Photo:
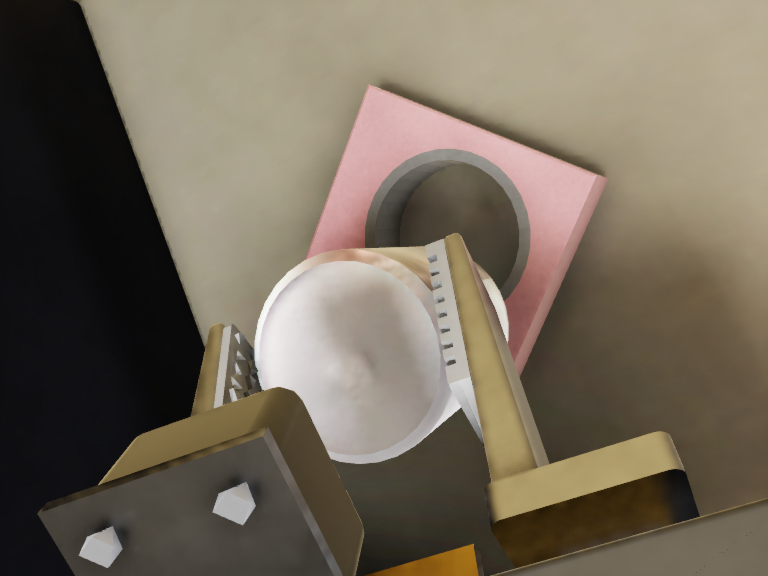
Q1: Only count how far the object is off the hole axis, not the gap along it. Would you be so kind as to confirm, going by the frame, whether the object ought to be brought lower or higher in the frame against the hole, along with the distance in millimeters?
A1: Higher, 24.5 mm
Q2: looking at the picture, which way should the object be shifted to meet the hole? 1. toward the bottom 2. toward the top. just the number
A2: 2
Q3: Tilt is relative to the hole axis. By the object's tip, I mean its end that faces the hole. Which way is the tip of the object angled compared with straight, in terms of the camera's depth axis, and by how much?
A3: Away from the camera, 5°
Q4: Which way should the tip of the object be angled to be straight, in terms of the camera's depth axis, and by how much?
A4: Toward the camera, 5°
